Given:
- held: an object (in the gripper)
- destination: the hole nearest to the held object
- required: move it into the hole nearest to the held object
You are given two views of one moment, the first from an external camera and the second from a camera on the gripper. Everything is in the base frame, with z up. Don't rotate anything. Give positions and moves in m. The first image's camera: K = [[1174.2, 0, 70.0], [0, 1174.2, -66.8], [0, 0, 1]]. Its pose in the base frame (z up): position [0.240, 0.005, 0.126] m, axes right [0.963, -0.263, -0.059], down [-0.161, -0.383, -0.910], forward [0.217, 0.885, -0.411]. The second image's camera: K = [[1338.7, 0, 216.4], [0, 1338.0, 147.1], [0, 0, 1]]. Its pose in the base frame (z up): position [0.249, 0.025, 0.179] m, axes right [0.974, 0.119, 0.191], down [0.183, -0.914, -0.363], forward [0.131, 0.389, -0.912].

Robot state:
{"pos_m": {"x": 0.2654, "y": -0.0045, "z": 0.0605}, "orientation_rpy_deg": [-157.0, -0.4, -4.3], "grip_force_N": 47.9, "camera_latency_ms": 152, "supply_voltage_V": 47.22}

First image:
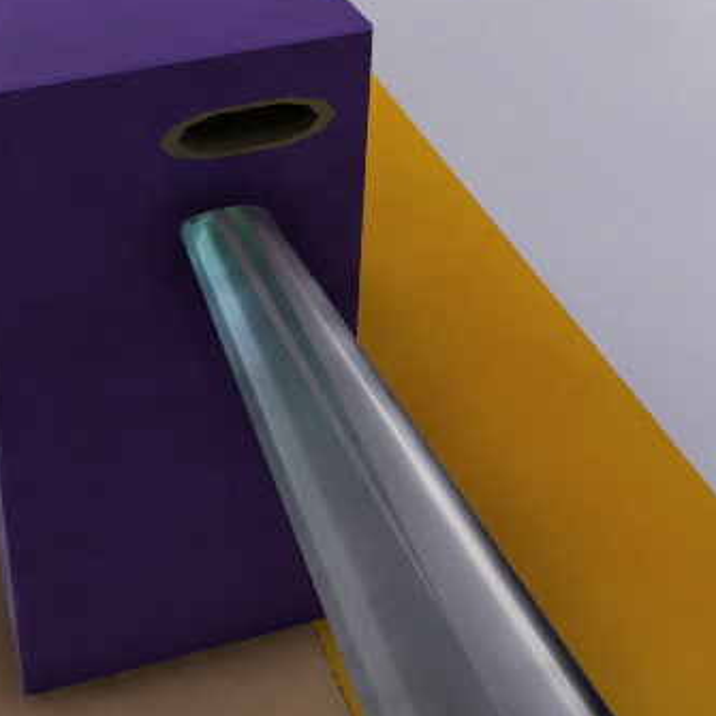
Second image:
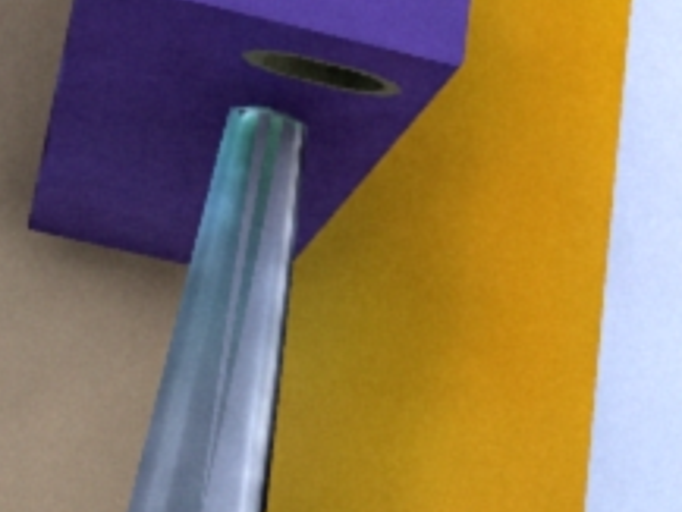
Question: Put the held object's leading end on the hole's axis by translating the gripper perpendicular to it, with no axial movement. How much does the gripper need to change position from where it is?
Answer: {"x": 0.0031, "y": -0.0001, "z": 0.0069}

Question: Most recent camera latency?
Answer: 152 ms
